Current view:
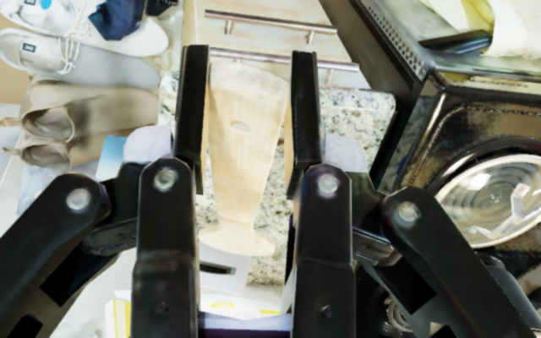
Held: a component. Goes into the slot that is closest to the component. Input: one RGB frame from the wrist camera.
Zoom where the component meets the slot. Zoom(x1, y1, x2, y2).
zoom(160, 78, 420, 338)
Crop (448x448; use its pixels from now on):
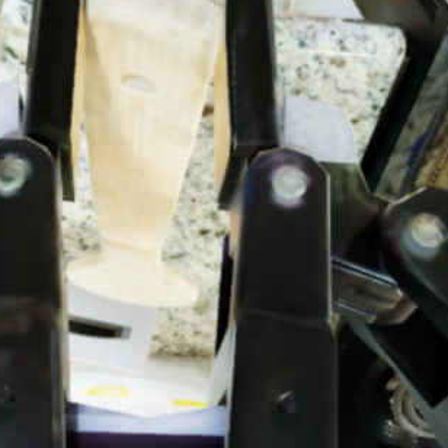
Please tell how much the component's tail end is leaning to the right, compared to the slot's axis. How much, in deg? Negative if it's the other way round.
-10
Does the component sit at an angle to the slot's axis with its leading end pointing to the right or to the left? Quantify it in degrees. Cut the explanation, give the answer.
right, 10 degrees
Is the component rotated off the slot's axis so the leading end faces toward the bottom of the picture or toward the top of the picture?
down
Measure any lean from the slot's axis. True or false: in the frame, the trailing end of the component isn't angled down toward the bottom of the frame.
True
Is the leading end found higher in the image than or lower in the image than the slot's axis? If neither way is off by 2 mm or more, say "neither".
neither
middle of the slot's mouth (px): (79, 325)
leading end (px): (130, 298)
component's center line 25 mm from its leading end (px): (131, 290)
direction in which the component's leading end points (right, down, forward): [-0.09, 0.31, 0.95]
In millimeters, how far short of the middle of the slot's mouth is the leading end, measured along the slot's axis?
Can't tell exactly when looking along the axis: roughly 171 to 235 mm. A side view would help.
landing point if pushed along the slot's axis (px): (77, 326)
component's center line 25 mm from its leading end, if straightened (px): (140, 293)
